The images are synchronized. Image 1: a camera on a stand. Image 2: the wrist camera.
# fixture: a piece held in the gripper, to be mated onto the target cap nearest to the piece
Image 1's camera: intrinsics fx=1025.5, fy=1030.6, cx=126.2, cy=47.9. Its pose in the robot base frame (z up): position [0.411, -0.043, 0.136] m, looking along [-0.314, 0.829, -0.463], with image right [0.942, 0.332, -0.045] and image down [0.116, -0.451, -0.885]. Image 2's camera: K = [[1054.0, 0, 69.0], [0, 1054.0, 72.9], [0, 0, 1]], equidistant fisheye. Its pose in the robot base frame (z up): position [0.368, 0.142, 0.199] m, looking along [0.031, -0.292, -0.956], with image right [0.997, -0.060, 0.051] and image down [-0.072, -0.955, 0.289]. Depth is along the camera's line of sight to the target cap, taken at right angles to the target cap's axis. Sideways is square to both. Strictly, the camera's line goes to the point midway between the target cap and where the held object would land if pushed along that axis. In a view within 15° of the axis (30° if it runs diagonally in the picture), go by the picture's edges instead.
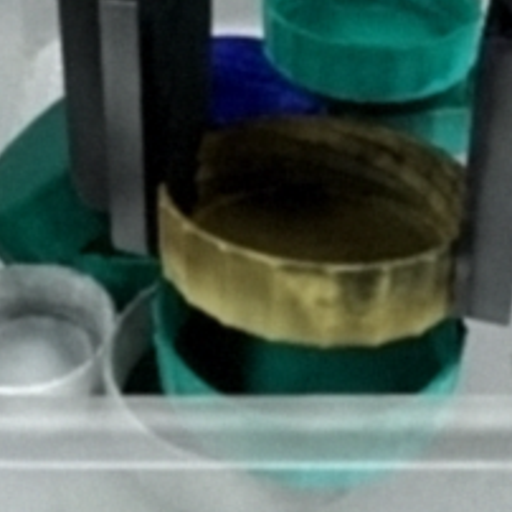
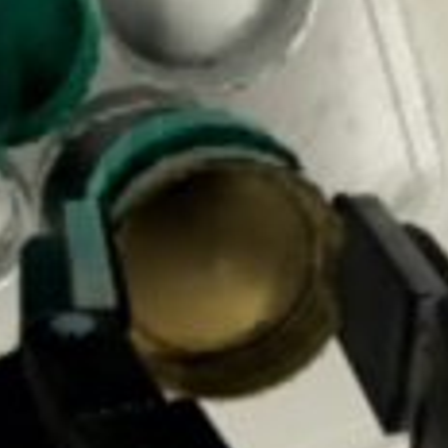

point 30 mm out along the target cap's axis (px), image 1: (317, 112)
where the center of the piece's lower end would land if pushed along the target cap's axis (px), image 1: (308, 306)

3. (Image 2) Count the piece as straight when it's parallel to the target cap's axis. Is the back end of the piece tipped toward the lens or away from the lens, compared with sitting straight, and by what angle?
Toward the lens, 7°

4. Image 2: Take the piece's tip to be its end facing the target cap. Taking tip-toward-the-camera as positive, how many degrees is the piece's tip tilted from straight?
-7 degrees
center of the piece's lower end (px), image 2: (214, 261)
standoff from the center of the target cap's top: 8.3 mm
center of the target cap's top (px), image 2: (205, 238)
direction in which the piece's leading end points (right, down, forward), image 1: [0.01, 0.94, 0.35]
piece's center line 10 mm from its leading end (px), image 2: (225, 283)
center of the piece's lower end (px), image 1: (310, 257)
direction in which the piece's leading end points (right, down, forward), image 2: [-0.04, -0.17, 0.99]
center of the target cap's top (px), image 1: (308, 306)
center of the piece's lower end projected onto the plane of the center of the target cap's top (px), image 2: (205, 239)
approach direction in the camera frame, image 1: [0.05, 0.88, 0.46]
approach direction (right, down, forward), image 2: [-0.05, -0.29, 0.96]
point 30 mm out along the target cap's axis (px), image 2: (240, 328)
